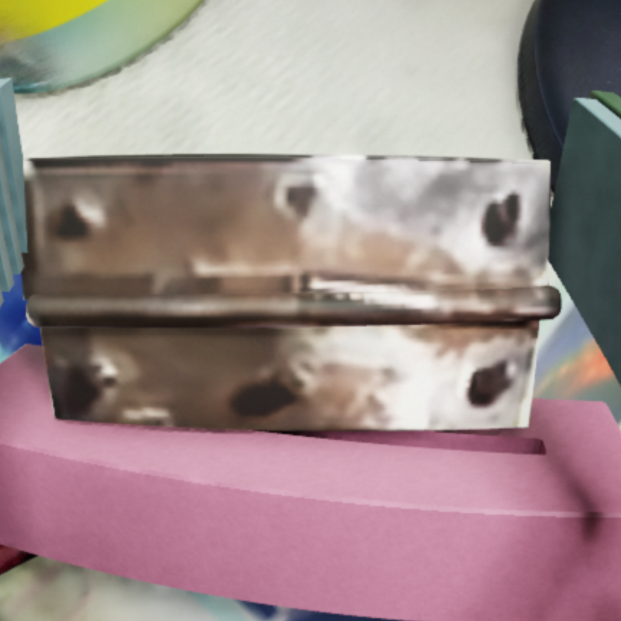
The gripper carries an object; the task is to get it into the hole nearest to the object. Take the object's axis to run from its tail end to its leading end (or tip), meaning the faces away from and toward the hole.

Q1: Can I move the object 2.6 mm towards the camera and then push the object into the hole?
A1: No. That move goes the wrong way. Twist the object 10 degrees clockwise, as seen from its tail end. Shift the object 2.6 mm away from the camera. Then guide it straight in.
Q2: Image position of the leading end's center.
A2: (293, 430)
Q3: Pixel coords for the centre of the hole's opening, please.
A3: (295, 426)
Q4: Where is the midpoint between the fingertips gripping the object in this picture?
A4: (288, 166)
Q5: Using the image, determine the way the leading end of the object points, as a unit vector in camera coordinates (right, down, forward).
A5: [-0.03, 0.97, 0.25]
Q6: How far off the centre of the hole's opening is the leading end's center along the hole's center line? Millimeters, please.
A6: 0.9 mm
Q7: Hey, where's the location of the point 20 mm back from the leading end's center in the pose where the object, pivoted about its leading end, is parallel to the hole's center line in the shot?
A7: (299, 300)
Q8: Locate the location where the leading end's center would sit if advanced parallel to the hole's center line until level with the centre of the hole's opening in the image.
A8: (293, 435)
